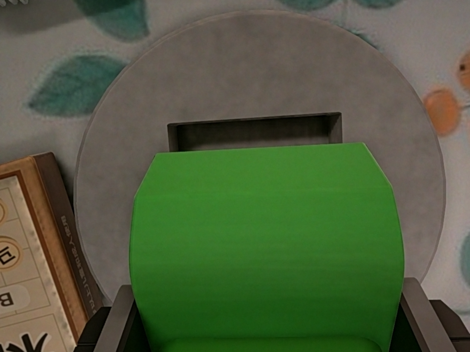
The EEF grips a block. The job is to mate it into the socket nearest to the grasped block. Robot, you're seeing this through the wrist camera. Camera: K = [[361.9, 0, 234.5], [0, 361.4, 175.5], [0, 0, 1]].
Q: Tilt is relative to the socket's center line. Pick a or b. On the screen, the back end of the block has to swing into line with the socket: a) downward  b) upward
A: b
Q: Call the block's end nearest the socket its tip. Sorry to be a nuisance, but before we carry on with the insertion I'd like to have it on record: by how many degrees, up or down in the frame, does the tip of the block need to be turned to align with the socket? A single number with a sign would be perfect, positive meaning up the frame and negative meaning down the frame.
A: -24°
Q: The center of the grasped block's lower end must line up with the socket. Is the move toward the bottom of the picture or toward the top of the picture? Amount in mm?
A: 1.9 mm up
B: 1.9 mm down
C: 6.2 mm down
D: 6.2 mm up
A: D
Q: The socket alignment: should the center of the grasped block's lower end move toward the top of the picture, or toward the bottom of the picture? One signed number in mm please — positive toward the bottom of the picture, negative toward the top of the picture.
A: -6.2
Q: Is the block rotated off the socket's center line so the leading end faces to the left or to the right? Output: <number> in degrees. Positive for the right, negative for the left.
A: 2
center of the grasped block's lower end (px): (262, 230)
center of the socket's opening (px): (259, 204)
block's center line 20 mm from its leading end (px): (263, 274)
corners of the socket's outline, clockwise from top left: (166, 123), (341, 111), (347, 281), (181, 291)
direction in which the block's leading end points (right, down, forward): [0.04, -0.50, 0.86]
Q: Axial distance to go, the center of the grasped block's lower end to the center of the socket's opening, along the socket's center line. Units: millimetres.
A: Can't tell exactly when looking along the axis: about 6 to 21 mm. A side view would settle it.
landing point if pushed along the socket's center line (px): (259, 220)
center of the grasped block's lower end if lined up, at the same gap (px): (261, 212)
